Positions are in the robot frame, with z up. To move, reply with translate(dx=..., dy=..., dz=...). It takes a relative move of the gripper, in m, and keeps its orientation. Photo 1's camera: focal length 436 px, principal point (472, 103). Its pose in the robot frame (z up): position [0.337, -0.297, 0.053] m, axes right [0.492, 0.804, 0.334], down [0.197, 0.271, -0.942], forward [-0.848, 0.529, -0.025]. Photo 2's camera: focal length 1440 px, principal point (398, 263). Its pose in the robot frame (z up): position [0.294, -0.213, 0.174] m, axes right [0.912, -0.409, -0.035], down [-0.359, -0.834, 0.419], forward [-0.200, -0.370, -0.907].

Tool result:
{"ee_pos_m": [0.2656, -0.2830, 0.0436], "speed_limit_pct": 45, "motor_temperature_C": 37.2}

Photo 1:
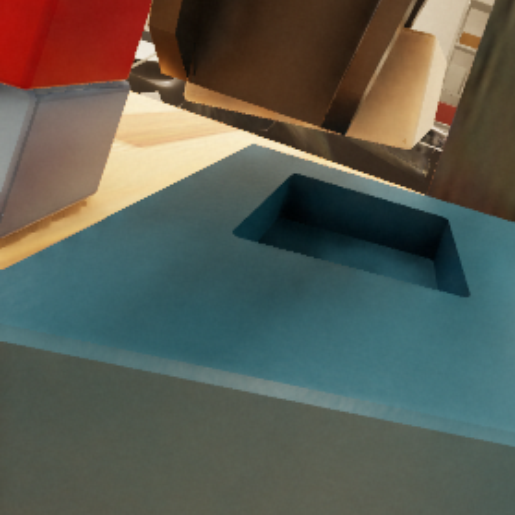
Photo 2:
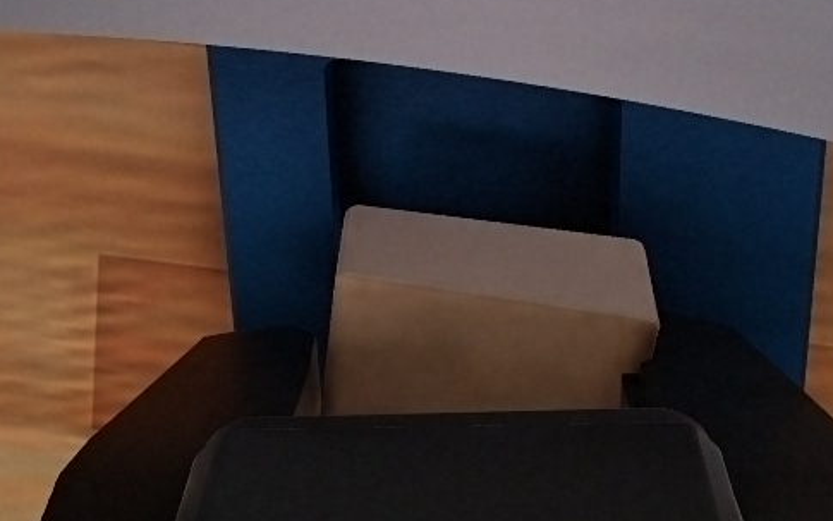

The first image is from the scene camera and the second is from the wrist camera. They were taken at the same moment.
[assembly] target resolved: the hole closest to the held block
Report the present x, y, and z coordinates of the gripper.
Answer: [0.2656, -0.2830, 0.0436]
